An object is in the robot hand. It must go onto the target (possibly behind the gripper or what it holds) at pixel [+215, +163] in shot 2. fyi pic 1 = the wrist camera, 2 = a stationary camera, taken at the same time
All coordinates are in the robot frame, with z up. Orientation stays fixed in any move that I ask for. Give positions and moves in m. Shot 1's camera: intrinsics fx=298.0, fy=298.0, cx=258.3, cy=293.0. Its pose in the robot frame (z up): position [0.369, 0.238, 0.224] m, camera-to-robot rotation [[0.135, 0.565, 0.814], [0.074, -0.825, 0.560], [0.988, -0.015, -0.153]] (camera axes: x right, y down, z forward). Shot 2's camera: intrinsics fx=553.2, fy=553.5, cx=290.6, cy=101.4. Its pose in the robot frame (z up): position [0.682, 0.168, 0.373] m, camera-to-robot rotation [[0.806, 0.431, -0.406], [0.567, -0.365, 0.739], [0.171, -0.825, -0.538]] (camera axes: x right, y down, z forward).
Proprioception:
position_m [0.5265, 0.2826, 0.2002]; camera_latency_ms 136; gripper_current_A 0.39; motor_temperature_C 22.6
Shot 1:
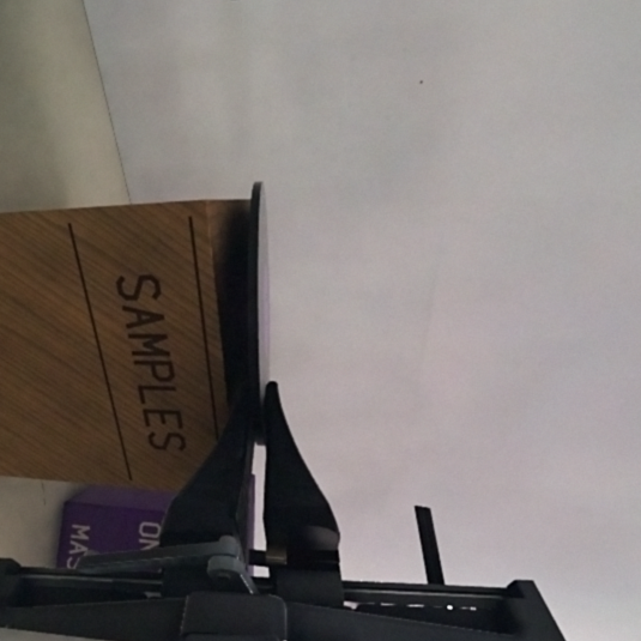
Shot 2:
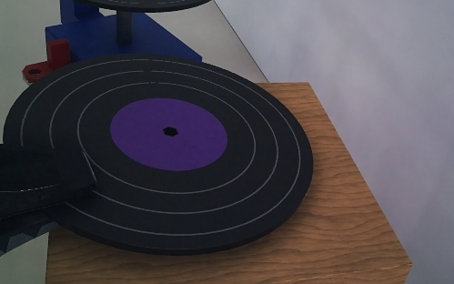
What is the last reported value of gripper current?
0.39 A
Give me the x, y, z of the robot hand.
[0.5265, 0.2826, 0.2002]
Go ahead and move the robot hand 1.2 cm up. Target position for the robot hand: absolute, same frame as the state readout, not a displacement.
[0.5265, 0.2826, 0.2122]
